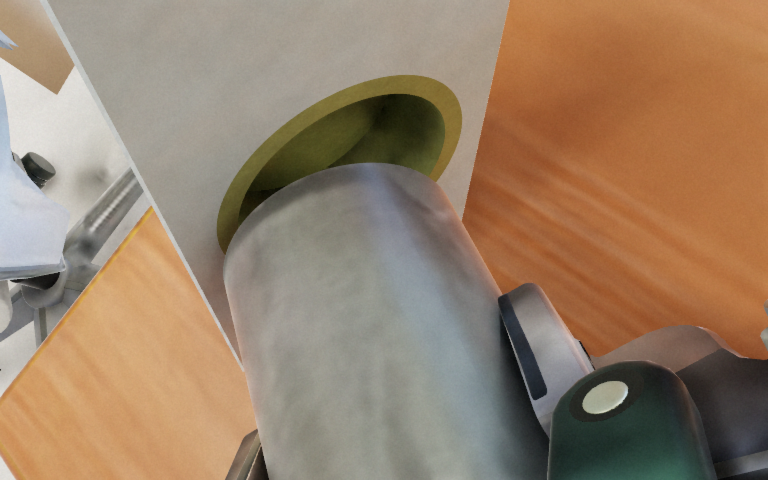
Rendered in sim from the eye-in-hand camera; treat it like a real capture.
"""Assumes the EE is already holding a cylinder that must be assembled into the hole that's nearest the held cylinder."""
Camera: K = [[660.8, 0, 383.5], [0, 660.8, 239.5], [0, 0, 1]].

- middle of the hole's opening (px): (347, 185)
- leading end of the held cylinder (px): (343, 255)
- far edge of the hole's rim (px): (373, 229)
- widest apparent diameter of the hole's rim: 236 px
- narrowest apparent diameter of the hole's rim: 122 px
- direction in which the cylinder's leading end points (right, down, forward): [-0.32, -0.70, 0.64]
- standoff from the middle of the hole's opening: 11 mm
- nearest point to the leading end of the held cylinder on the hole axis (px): (377, 230)
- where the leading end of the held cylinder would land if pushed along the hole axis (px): (314, 210)

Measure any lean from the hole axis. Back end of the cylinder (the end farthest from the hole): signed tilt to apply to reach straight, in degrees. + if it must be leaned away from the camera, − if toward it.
15°

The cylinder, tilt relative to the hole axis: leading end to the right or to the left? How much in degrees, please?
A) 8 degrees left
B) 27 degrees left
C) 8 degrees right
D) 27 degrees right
C
